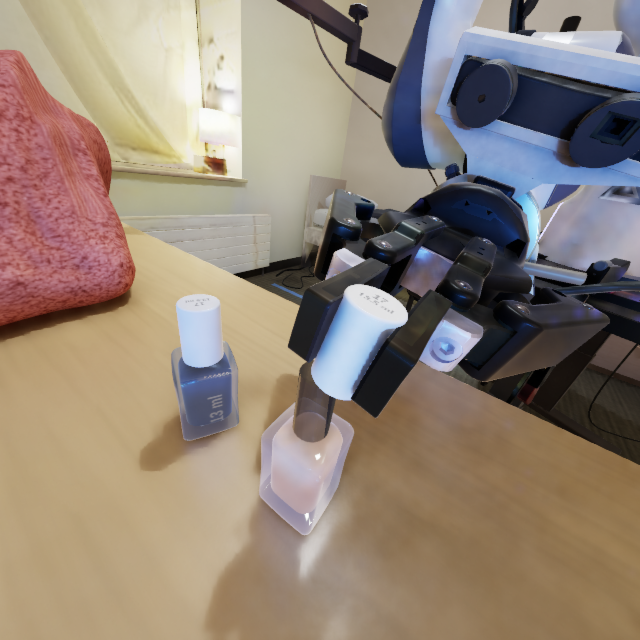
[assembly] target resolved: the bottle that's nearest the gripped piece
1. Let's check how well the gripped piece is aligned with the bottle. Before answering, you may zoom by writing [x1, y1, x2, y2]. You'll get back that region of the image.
[270, 260, 460, 450]
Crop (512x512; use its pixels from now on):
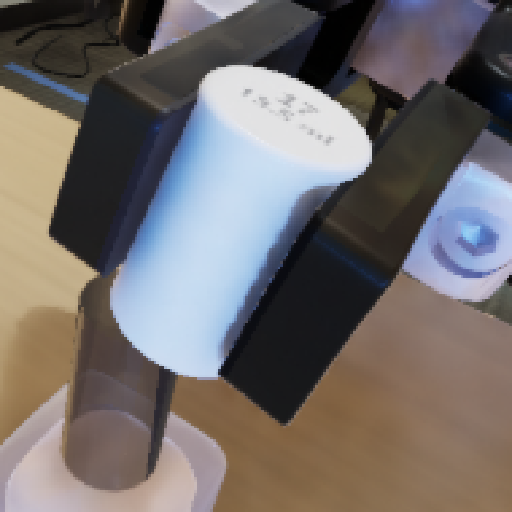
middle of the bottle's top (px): (135, 303)
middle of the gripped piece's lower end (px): (184, 314)
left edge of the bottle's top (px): (79, 291)
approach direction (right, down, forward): [-0.14, 0.87, 0.48]
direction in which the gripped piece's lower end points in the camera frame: [-0.31, 0.78, 0.54]
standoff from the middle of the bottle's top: 2.0 mm
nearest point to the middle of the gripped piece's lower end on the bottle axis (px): (137, 290)
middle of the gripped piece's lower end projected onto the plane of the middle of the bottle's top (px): (181, 327)

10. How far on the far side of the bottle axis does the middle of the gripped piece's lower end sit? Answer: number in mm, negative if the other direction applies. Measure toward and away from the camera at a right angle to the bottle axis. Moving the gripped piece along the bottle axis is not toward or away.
-2.4

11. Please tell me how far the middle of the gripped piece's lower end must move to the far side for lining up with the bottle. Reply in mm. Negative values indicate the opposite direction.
2.4

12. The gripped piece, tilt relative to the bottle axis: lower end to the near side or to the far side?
far side

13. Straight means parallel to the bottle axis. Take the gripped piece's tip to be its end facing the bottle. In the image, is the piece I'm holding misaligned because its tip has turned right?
No

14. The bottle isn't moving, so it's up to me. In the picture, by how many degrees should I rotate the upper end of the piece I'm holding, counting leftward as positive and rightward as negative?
10.9°
